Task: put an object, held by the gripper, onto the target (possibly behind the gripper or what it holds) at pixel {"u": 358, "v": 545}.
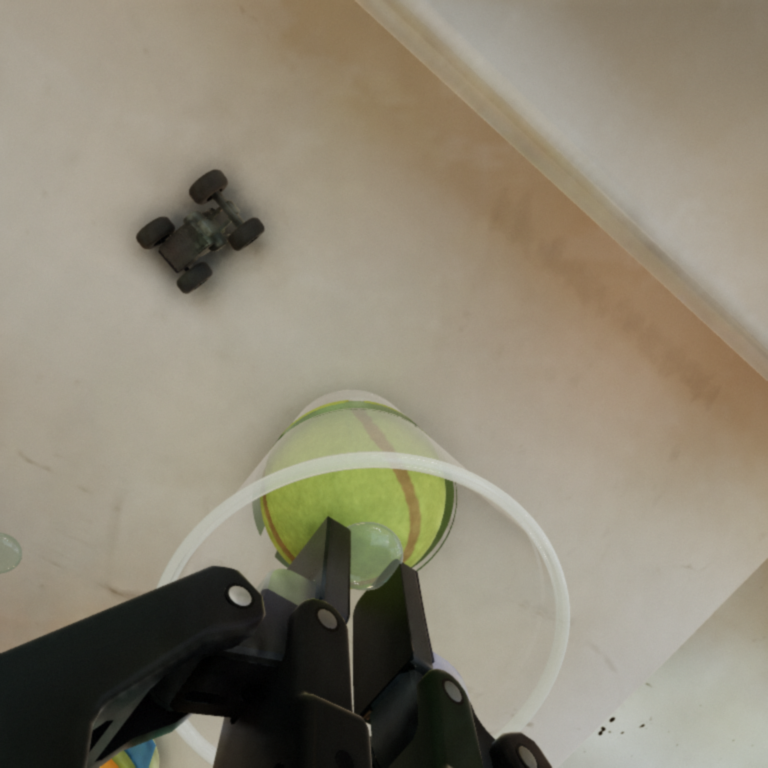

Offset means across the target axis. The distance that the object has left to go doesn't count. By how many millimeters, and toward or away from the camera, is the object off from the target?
2 mm toward the camera.

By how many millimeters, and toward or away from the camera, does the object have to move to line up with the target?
2 mm away from the camera.

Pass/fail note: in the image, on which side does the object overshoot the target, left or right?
Right

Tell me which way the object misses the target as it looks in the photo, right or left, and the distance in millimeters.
Right, 2 millimeters

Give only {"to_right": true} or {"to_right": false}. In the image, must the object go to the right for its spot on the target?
{"to_right": false}
